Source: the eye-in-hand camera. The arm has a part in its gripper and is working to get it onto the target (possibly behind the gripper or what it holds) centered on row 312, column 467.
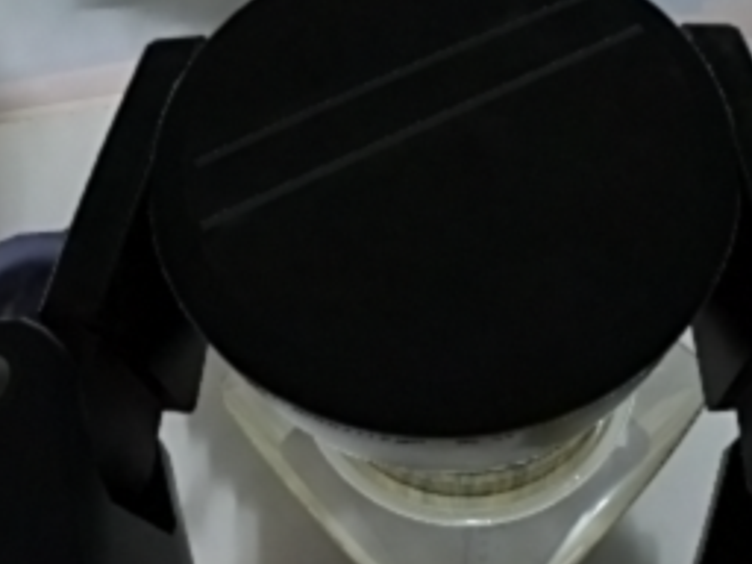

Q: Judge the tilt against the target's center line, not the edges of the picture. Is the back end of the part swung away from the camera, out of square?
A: No
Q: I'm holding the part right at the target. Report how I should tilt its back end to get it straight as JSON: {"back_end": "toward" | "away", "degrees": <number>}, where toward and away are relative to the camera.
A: {"back_end": "away", "degrees": 3}
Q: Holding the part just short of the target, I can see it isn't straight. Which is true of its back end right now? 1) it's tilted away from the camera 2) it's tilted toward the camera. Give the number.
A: 2
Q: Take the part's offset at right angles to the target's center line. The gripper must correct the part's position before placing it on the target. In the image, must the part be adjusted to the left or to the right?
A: To the right
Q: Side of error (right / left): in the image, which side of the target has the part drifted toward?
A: Left
